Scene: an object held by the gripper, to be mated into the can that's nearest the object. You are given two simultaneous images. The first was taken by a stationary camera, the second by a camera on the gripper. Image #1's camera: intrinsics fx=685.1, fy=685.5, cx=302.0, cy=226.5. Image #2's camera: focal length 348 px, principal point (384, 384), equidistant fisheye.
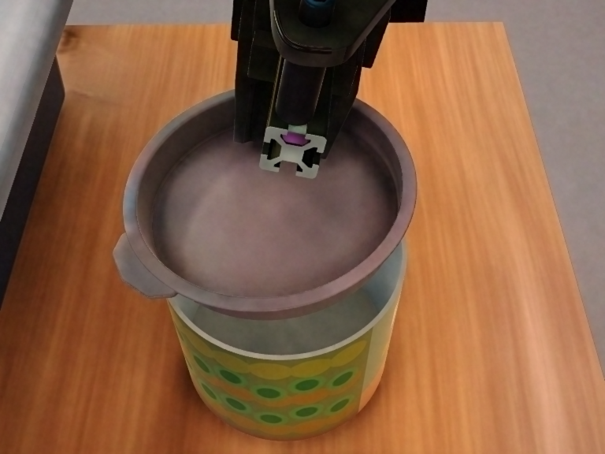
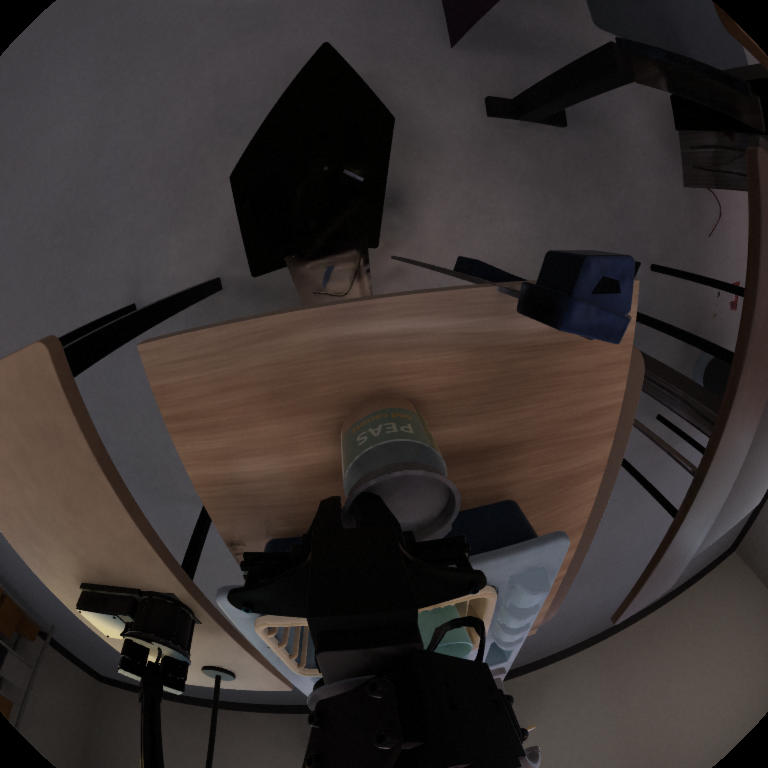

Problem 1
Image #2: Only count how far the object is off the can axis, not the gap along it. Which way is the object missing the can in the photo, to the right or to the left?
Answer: It's missing it to the left.
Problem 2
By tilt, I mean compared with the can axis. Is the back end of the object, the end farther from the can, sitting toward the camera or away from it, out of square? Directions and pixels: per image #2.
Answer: Away from it
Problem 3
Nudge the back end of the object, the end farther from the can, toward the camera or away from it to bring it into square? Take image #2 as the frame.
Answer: Toward the camera
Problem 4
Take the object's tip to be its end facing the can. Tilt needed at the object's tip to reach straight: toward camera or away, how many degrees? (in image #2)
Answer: Away, 4.4°
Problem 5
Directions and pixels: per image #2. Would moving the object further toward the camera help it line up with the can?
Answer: Yes
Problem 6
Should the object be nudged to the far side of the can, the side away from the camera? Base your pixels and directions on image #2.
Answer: No
